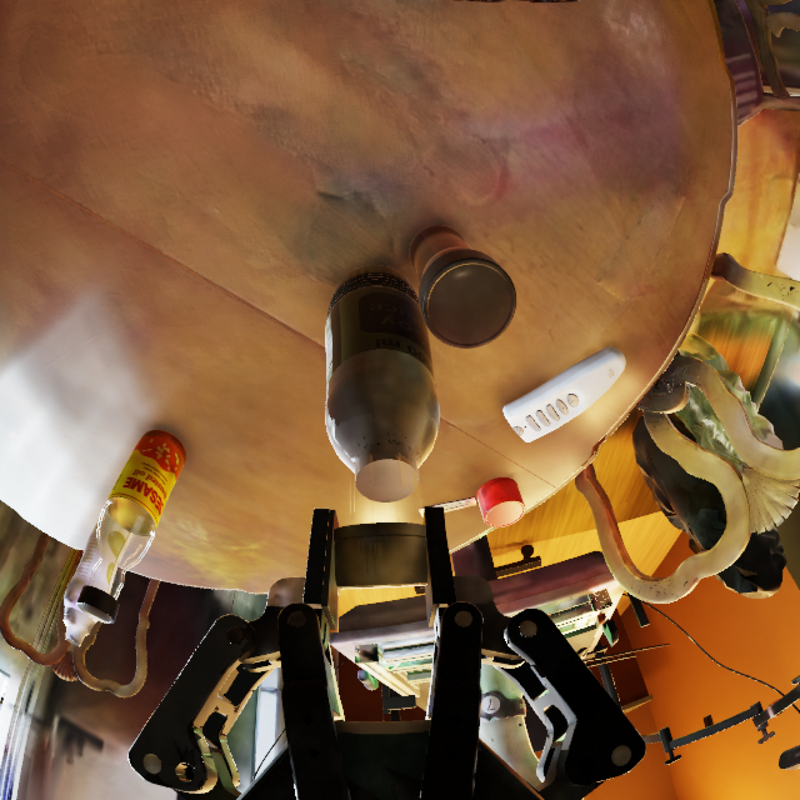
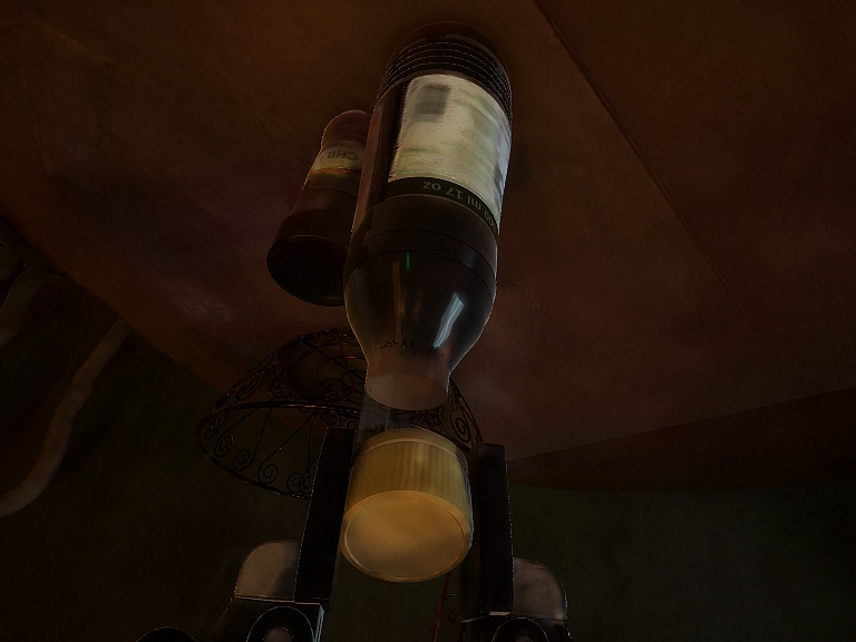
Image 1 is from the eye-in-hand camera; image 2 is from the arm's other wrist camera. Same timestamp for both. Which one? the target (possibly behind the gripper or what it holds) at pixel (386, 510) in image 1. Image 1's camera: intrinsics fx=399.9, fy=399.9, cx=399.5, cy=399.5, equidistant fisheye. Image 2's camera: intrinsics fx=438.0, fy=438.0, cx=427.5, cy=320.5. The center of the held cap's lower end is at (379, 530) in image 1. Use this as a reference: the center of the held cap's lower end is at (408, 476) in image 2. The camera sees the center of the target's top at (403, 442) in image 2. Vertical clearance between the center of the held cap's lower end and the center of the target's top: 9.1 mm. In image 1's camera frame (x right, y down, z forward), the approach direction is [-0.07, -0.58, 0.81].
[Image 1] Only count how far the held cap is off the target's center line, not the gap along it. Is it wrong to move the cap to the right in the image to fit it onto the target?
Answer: No
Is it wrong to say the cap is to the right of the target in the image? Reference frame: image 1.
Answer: Yes
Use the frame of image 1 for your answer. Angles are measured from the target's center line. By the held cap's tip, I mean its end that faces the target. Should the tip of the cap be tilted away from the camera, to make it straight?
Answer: Yes
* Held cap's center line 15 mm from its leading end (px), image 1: (382, 572)
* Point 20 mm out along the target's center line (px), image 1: (389, 556)
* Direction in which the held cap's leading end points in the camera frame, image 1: [-0.06, -0.89, 0.46]
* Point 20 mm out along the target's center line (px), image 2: (394, 517)
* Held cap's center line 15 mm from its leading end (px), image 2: (405, 523)
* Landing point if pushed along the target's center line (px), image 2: (412, 444)
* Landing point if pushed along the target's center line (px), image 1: (378, 510)
